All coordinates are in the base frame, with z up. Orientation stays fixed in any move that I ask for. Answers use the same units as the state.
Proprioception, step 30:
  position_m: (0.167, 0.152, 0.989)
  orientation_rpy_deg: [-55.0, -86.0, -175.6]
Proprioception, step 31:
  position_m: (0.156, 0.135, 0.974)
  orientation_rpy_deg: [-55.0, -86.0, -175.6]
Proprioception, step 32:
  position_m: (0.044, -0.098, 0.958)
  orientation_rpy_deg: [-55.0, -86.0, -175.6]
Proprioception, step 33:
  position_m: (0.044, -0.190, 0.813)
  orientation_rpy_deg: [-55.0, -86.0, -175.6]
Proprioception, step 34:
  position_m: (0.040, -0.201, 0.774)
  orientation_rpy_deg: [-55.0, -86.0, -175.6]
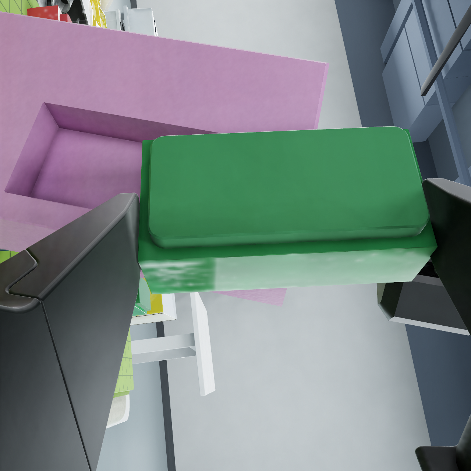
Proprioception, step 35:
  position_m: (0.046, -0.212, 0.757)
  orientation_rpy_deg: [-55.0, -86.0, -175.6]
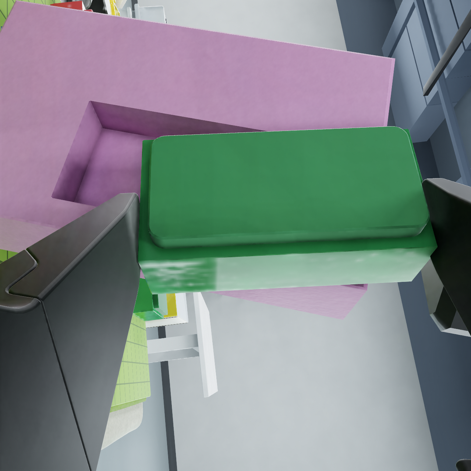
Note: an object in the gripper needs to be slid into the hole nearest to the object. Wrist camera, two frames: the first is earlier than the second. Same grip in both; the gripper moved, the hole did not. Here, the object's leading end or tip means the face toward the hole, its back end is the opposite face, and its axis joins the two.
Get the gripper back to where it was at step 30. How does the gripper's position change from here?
(0.121, 0.364, 0.232)
